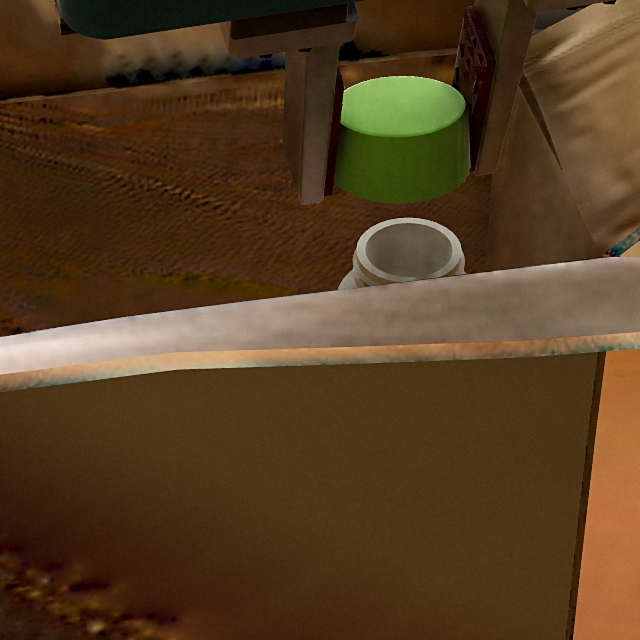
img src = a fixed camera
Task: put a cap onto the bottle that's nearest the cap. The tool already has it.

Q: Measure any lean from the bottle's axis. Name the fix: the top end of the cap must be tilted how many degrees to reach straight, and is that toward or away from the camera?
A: 7 degrees toward the camera
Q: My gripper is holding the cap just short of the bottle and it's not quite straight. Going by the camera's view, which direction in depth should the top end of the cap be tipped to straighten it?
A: Toward the camera
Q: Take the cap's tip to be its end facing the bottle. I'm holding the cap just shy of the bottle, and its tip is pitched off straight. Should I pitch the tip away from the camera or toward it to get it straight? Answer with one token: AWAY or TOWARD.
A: AWAY
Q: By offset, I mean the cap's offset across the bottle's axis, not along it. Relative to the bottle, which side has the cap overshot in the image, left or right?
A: Left
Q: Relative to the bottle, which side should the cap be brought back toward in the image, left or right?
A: Right
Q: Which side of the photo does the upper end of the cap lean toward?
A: The left.
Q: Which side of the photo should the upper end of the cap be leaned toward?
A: The right.
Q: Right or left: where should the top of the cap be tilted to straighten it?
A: right
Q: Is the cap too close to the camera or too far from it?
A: Too close
